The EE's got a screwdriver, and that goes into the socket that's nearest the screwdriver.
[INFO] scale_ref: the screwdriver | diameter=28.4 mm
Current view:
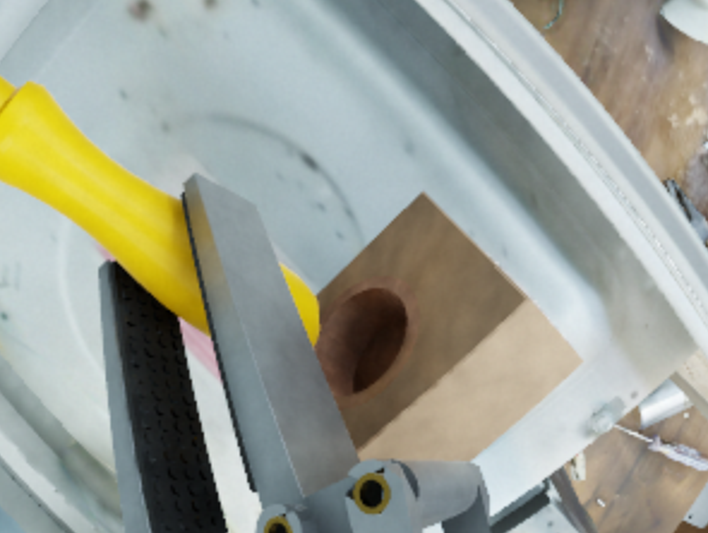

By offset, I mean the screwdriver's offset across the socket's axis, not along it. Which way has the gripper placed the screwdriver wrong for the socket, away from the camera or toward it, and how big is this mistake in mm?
Away from the camera, 16.3 mm.

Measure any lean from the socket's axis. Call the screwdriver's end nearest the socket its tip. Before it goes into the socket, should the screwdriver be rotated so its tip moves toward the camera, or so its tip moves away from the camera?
It should be rotated so its tip moves away from the camera.

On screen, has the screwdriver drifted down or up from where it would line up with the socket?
Down

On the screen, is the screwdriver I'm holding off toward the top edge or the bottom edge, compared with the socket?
bottom
